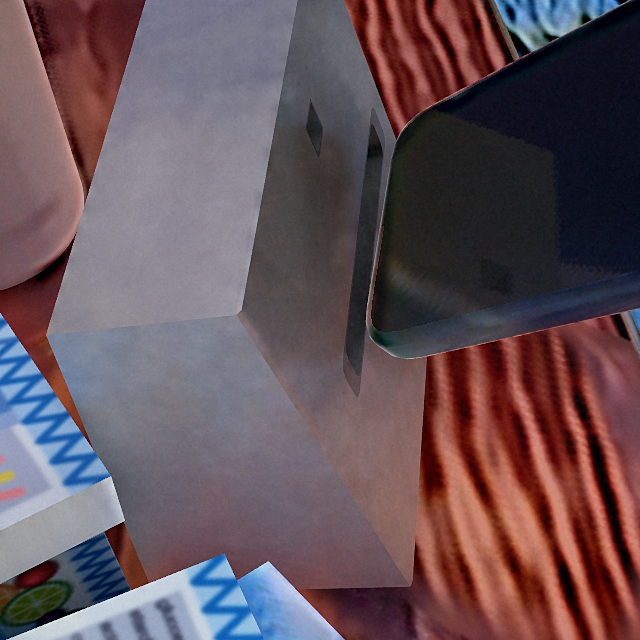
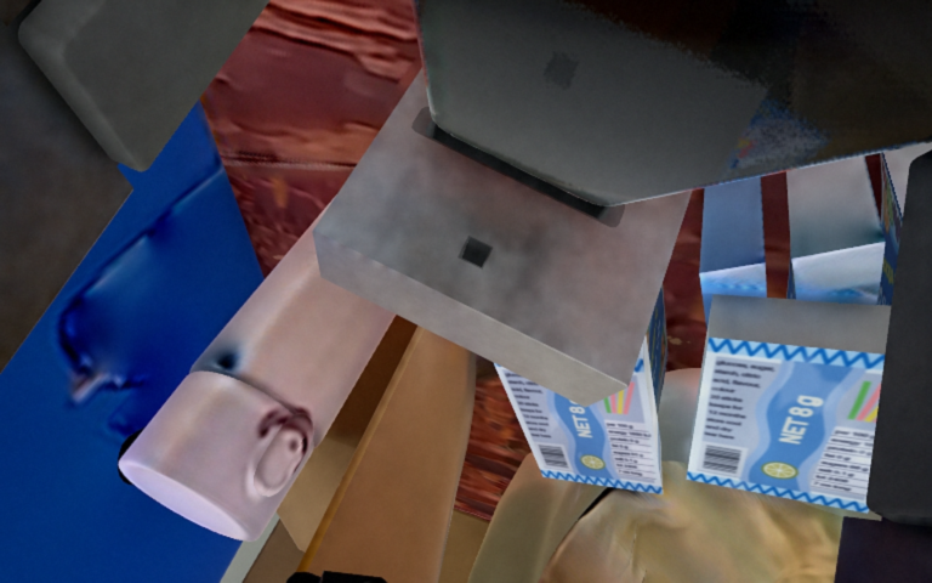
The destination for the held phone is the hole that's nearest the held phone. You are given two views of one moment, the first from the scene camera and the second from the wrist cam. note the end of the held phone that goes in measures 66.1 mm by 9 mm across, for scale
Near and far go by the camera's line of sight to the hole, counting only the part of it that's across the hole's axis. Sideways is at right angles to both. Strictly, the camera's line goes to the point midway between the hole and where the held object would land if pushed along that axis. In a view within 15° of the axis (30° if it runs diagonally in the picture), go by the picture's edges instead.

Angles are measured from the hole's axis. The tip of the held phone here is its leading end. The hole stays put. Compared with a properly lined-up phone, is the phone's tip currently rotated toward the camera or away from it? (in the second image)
The tip is rotated 25° away from the camera.
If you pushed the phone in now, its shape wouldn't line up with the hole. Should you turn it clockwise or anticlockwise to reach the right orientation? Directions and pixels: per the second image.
Turn it clockwise.
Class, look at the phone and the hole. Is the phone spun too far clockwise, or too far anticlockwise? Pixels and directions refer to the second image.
anticlockwise
